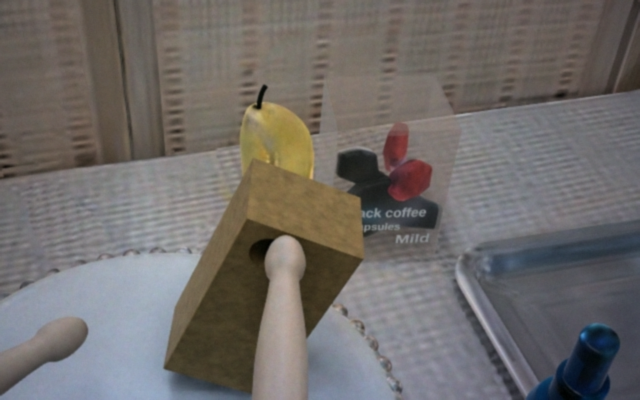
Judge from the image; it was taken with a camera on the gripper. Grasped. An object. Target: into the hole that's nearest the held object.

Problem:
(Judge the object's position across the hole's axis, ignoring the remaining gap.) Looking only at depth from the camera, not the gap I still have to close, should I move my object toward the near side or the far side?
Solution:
Toward the far side.

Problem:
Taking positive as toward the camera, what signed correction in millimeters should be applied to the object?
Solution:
-7.3 mm

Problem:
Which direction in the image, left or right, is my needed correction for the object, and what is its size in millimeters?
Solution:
Left, 5.4 mm

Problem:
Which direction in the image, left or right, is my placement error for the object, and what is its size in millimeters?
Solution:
Right, 5.4 mm
